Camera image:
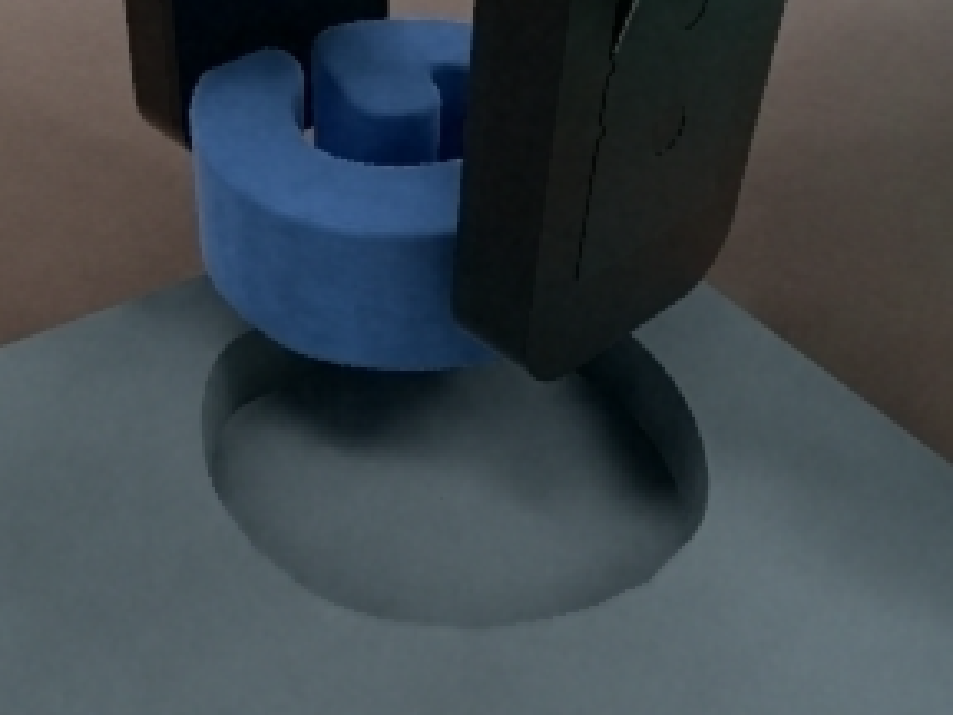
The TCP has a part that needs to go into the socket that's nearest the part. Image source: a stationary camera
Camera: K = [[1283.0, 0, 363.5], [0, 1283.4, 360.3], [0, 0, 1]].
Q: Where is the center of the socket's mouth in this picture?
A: (446, 428)

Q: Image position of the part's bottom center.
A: (396, 247)

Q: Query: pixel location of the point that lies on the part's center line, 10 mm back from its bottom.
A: (400, 137)

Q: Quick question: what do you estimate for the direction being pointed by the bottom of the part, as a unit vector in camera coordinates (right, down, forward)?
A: [-0.01, 0.76, 0.65]

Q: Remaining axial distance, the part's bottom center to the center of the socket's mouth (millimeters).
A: 2.4 mm

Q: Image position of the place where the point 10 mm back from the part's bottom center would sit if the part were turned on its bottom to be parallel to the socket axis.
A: (399, 138)

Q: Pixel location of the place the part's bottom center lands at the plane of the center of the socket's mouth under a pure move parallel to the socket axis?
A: (396, 270)

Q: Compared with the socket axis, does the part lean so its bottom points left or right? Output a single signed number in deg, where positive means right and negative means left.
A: 0

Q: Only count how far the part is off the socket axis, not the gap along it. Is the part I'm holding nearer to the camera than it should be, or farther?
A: It's farther than it should be.

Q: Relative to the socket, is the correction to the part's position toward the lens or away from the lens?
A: Toward the lens

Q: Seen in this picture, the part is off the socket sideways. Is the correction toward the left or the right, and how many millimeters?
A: Toward the right, 4.3 mm

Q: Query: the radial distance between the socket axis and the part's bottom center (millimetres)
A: 18.4 mm
